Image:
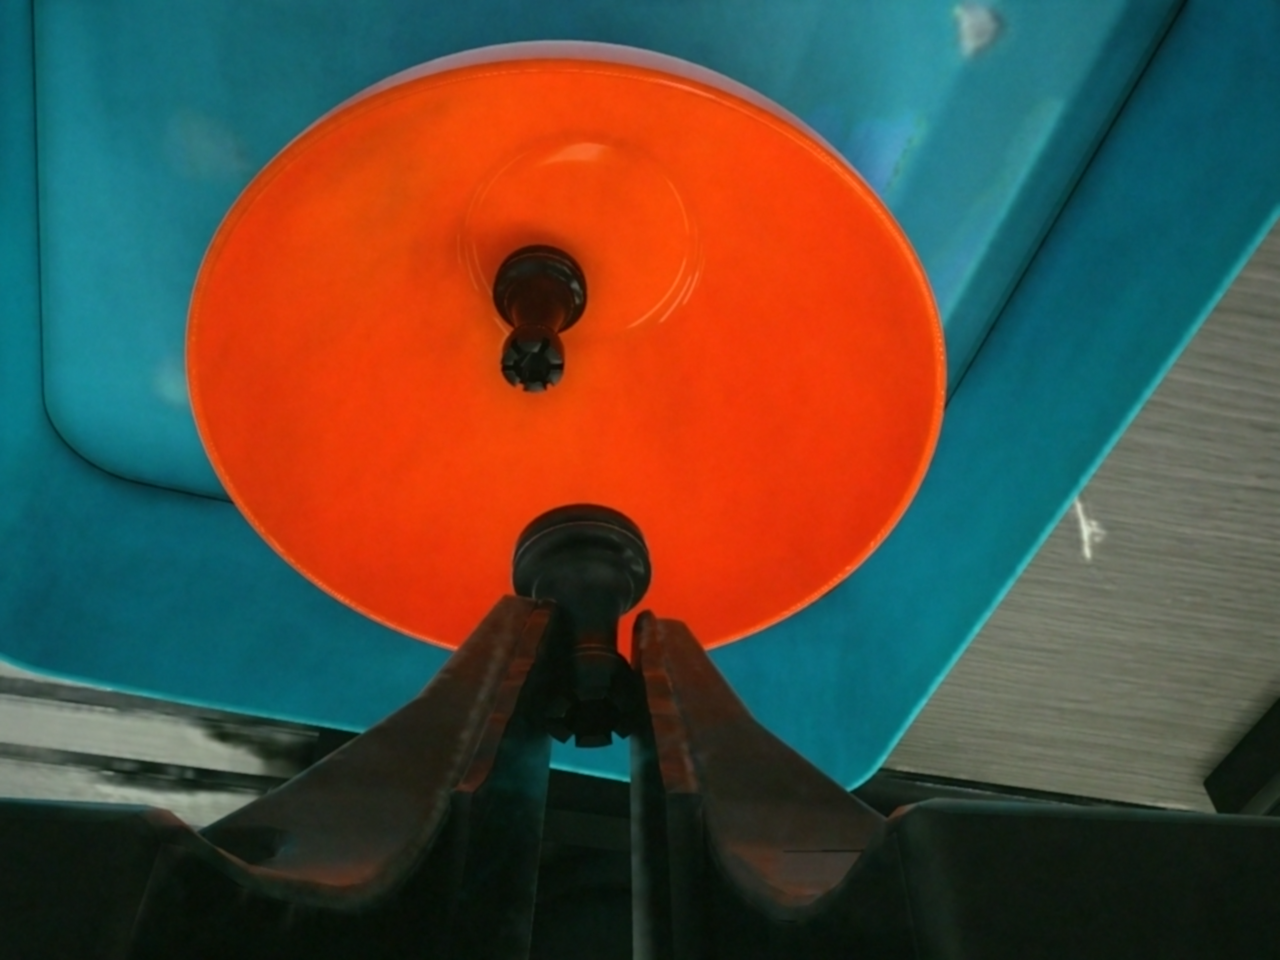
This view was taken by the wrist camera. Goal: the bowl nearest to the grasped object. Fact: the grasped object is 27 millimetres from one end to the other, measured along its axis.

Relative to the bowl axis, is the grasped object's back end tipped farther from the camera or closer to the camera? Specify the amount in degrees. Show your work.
Leading end at [580, 551]
20 mm back along its center line: [588, 669]
If it were straight, that would be at [574, 671]
The difference has a component of 2.7 px closer to the camera
At about 5.56 px/mm, that's 2.7 / 5.56 = 0.5 mm
Its back end leans asin(0.5 / 20) = 1° that way, so its leading end points farther from the camera
=> 1° closer

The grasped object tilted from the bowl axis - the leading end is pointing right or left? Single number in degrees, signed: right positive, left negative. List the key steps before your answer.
Leading end at [580, 551]
20 mm back along its center line: [588, 669]
If it were straight, that would be at [574, 671]
The difference has a component of 14.4 px right
At about 8.59 px/mm, that's 14.4 / 8.59 = 1.7 mm
Its back end leans asin(1.7 / 20) = 5° that way, so its leading end points left
=> -5

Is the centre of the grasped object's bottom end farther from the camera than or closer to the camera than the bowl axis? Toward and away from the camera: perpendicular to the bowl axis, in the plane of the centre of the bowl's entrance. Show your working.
Leading end at [580, 551], bowl at [568, 426]
Gap along the axis ≈ 32.9 mm
Pushed straight in, it lands at [587, 396]
Its miss has a component of 31.4 px closer to the camera
Scale that way ≈ 5.22 px/mm
Offset = 31.4 / 5.22 = 6.0 mm
=> Closer

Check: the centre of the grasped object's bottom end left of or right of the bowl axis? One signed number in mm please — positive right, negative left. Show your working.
Leading end at [580, 551], bowl at [568, 426]
Gap along the axis ≈ 32.9 mm
Pushed straight in, it lands at [587, 396]
Its miss has a component of 17.2 px right
Scale that way ≈ 6.64 px/mm
Offset = 17.2 / 6.64 = 2.6 mm
=> +2.6

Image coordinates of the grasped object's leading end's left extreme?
[512, 551]

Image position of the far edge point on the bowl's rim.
[556, 662]

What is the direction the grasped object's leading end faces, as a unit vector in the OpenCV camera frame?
[-0.09, -0.64, 0.76]

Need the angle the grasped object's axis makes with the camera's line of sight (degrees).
44

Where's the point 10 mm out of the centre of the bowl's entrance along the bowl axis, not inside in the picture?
[566, 469]

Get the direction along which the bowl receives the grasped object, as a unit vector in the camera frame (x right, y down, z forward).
[0.00, -0.66, 0.75]
